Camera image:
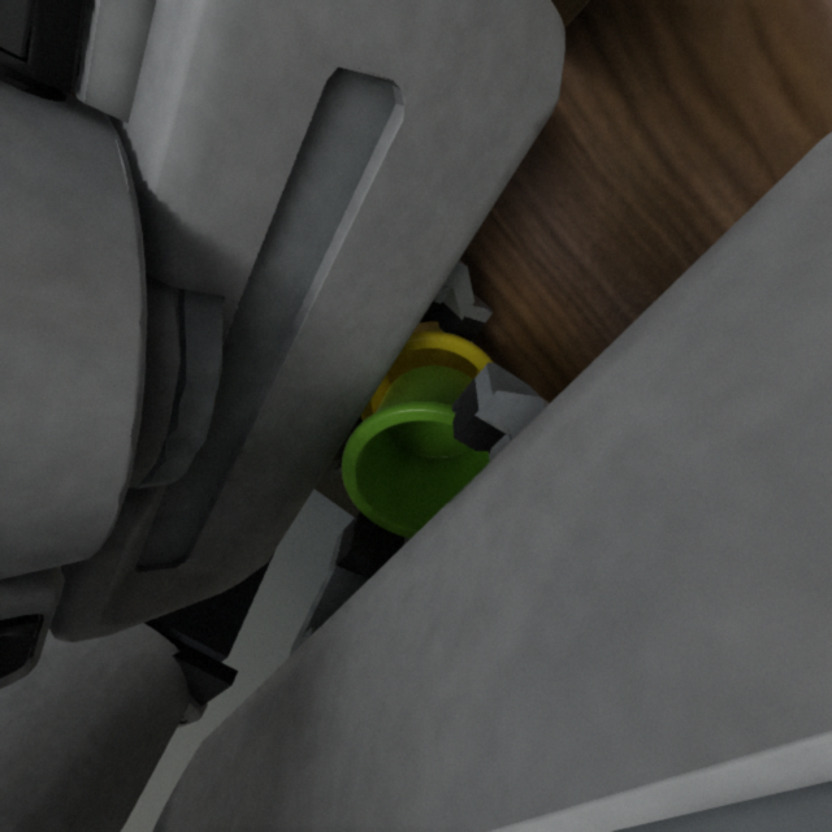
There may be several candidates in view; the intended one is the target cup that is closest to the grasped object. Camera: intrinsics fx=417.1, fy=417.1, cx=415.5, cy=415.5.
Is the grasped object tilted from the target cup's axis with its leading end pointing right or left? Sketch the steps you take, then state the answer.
Leading end at (435, 414)
30 mm back along its center line: (428, 466)
If it were straight, that would be at (434, 463)
The difference has a component of 6.0 px left
At about 3.31 px/mm, that's 6.0 / 3.31 = 1.8 mm
Its tail end leans asin(1.8 / 30) = 3° that way, so its leading end points right
Final answer: Right
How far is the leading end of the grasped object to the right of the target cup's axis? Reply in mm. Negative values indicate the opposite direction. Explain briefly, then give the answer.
Leading end at (435, 414), target cup at (430, 405)
Gap along the axis ≈ 5.1 mm
Pushed straight in, it lands at (435, 408)
Its miss has a component of 5.2 px right
Scale that way ≈ 2.68 px/mm
Offset = 5.2 / 2.68 = 1.9 mm
Final answer: 1.9
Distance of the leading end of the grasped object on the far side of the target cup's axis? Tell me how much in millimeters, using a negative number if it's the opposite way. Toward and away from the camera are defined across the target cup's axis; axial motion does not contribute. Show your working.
Leading end at (435, 414), target cup at (430, 405)
Gap along the axis ≈ 5.1 mm
Pushed straight in, it lands at (435, 408)
Its miss has a component of 2.6 px to the far side
Scale that way ≈ 2.36 px/mm
Offset = 2.6 / 2.36 = 1.1 mm
Final answer: 1.1
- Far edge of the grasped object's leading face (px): (434, 458)
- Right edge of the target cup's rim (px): (490, 407)
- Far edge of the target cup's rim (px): (429, 454)
